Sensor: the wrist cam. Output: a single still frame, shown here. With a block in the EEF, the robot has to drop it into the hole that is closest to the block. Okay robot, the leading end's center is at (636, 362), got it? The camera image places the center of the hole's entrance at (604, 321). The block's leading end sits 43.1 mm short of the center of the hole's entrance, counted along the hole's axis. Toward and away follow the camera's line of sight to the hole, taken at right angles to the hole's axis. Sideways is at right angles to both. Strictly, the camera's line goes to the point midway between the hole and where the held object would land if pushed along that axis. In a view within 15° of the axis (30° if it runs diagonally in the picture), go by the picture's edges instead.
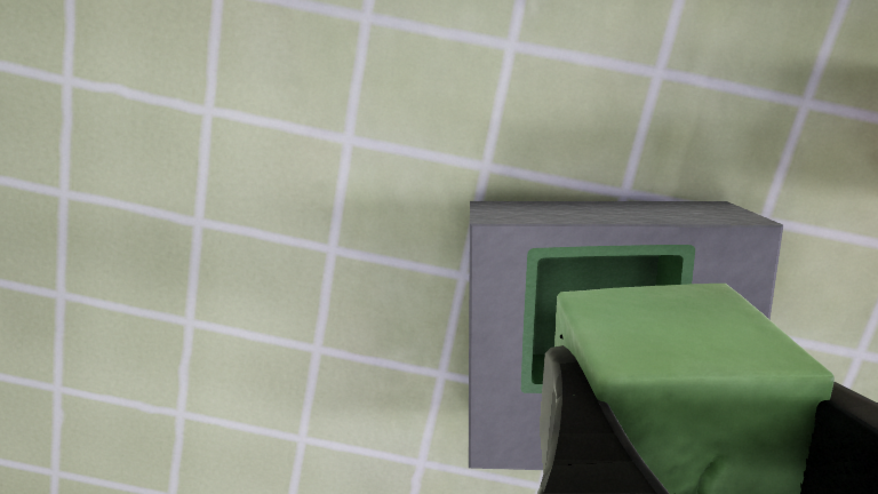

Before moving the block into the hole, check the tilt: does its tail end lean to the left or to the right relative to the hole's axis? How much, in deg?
2 degrees right
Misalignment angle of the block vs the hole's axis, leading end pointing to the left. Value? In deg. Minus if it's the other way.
2
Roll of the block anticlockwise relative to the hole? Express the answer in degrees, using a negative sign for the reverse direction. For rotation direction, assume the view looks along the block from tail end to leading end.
1
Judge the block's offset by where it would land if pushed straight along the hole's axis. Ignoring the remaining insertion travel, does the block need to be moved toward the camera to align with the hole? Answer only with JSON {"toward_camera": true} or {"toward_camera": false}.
{"toward_camera": false}
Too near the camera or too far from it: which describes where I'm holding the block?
Too near the camera.
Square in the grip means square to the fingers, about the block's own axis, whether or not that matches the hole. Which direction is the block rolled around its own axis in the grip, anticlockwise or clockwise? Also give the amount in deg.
0 degrees
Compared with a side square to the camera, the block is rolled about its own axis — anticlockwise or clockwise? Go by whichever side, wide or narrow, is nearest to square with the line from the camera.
clockwise
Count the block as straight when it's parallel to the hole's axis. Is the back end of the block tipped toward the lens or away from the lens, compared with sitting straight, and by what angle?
Away from the lens, 4°
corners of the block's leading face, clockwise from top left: (555, 286), (729, 283), (710, 431), (549, 435)
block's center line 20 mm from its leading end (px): (672, 415)
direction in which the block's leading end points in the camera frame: [0.00, -0.29, 0.96]
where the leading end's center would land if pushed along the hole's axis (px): (594, 294)
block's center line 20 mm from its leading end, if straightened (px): (666, 411)
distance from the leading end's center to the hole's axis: 8.8 mm
